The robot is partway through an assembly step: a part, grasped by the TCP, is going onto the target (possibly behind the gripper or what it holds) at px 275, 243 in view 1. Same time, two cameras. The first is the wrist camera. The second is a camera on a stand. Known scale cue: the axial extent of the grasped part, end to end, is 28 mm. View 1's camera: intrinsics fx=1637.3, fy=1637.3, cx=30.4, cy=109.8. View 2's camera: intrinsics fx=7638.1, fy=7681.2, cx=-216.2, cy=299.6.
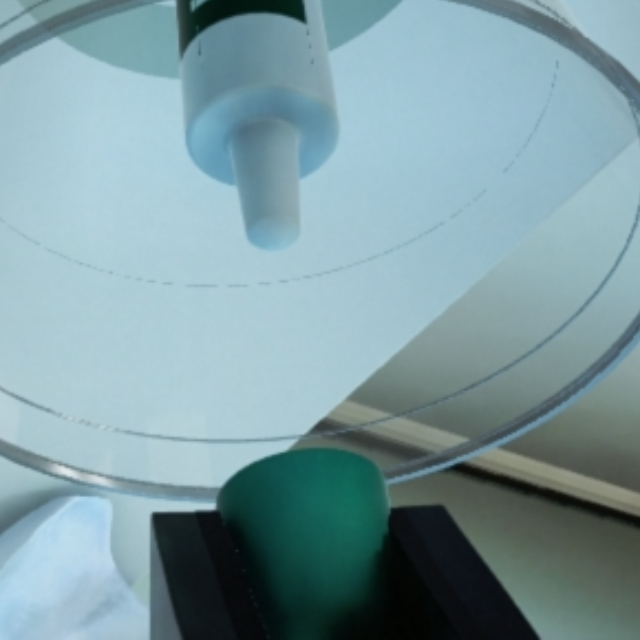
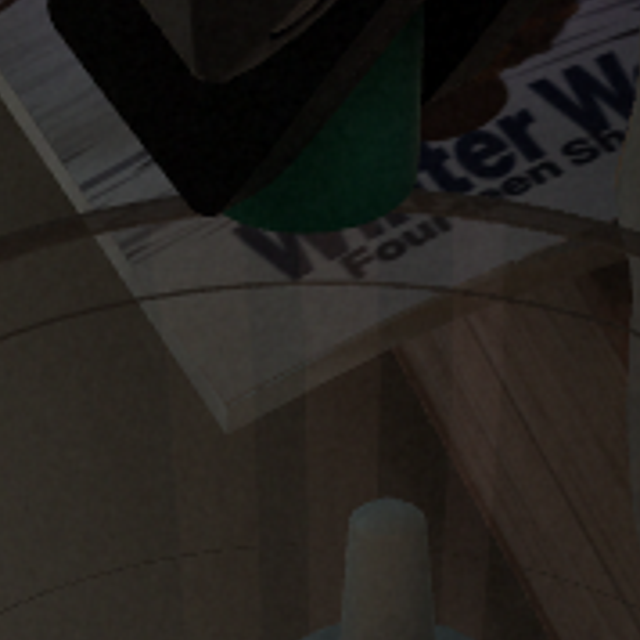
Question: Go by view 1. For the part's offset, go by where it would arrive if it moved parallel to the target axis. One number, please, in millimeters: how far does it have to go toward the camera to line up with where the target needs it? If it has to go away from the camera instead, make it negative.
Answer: +8.1 mm

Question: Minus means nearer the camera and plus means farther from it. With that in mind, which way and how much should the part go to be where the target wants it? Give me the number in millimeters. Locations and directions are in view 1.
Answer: -8.1 mm

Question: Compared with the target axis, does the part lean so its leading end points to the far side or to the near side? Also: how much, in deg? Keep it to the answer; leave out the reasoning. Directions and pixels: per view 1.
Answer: Near side, 2°

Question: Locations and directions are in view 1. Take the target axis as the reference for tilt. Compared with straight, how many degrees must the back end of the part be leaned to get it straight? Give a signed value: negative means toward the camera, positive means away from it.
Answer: -2°

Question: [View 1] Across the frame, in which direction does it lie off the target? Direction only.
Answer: left

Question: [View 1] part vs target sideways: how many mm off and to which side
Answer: 0.8 mm, left

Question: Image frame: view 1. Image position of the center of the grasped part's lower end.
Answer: x=298, y=488

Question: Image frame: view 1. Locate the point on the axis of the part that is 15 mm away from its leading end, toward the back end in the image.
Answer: x=314, y=628

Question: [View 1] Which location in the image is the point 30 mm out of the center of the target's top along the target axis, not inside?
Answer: x=305, y=483

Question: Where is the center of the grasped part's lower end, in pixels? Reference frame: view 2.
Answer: x=307, y=183

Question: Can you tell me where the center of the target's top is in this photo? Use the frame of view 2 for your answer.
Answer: x=387, y=504

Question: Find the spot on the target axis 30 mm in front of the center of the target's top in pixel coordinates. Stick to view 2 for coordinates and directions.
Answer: x=389, y=165

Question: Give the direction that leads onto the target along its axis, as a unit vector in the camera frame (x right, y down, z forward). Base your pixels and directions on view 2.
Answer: [0.04, 0.87, 0.49]

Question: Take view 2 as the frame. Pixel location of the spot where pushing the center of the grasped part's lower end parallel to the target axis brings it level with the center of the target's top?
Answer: x=308, y=470

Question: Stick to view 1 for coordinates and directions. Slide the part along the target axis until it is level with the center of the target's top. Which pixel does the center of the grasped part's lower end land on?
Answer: x=273, y=289
